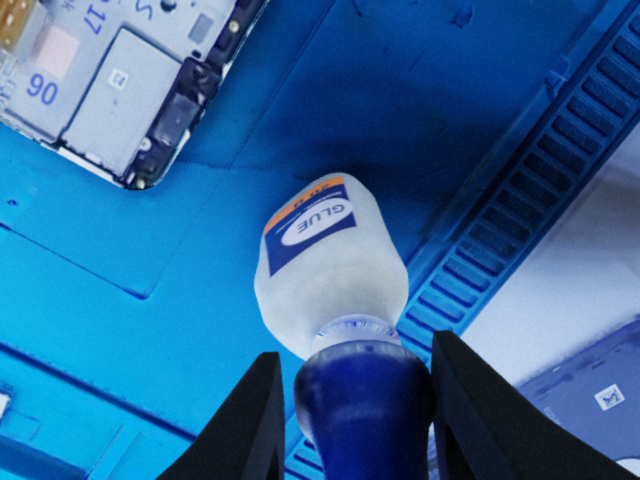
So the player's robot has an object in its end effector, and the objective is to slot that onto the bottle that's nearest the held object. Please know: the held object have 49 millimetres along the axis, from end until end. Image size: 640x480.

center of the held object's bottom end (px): (361, 386)
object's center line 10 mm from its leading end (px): (369, 433)
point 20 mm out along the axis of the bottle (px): (368, 414)
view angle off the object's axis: 45.9°
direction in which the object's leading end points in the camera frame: [-0.06, -0.55, 0.83]
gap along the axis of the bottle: 21.4 mm
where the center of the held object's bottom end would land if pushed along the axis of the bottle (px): (348, 321)
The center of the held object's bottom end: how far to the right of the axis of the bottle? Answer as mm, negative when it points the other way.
-0.2
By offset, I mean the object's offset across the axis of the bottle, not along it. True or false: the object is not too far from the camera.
True
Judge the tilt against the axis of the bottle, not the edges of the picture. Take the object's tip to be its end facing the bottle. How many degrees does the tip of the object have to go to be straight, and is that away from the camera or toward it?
10.7°, away from the camera
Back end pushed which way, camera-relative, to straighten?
Toward the camera.
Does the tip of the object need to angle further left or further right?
Further left
